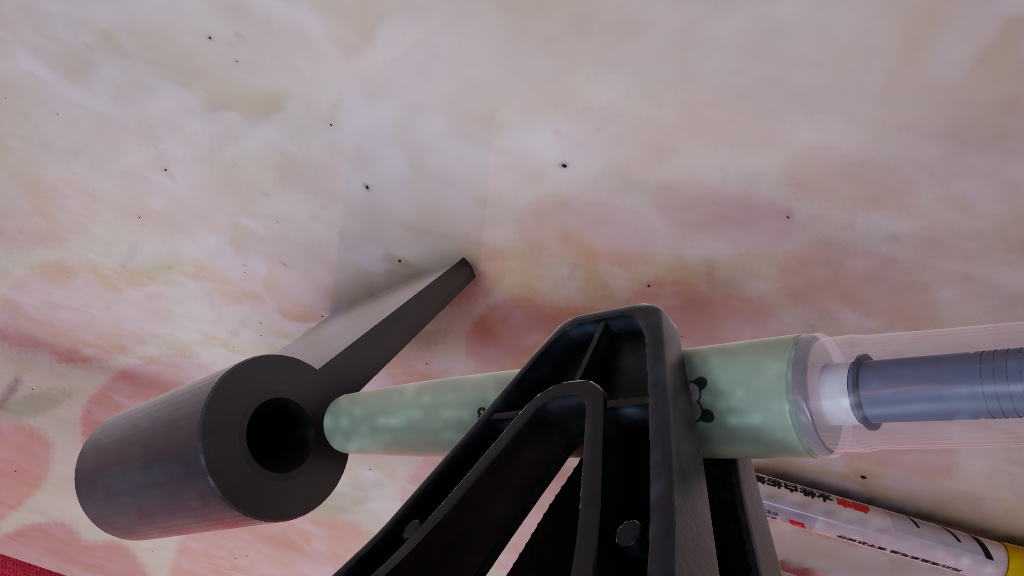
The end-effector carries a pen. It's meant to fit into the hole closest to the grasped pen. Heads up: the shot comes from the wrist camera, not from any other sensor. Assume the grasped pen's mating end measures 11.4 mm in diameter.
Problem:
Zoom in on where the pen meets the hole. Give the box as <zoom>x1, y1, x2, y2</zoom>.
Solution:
<zoom>180, 216, 540, 576</zoom>
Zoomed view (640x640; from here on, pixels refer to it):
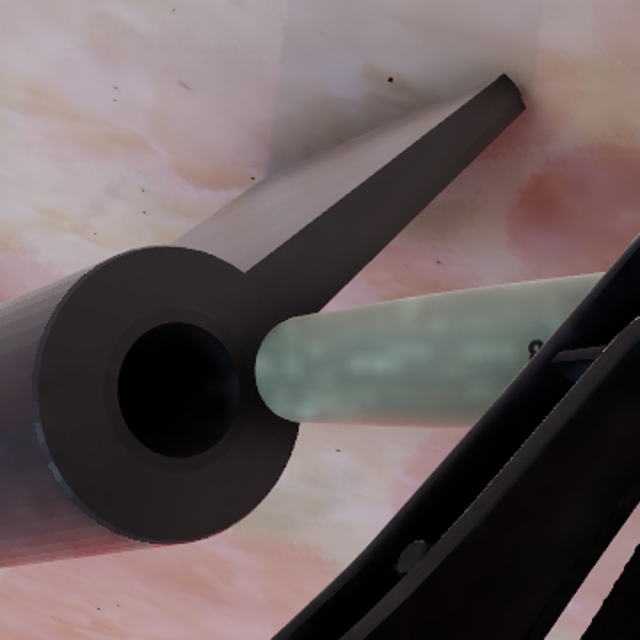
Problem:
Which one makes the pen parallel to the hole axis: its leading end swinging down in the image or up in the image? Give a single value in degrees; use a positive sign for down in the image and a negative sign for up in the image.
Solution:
+6
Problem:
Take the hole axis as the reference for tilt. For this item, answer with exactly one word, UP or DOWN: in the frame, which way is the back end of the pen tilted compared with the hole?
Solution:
DOWN
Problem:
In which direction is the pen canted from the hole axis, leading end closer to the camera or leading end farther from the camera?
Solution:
farther
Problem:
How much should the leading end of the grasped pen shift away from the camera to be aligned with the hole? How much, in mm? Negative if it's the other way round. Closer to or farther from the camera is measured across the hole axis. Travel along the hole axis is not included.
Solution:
-9.5
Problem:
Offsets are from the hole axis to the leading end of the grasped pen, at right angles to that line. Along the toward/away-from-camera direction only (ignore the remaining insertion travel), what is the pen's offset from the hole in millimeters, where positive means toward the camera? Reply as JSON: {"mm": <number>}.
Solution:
{"mm": -9.5}
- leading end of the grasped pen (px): [292, 369]
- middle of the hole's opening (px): [180, 389]
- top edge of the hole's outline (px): [165, 323]
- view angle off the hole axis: 31°
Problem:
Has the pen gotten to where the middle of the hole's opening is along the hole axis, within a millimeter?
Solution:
no
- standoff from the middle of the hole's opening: 4.0 mm
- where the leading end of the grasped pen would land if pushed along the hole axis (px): [268, 375]
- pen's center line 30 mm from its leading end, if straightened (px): [509, 311]
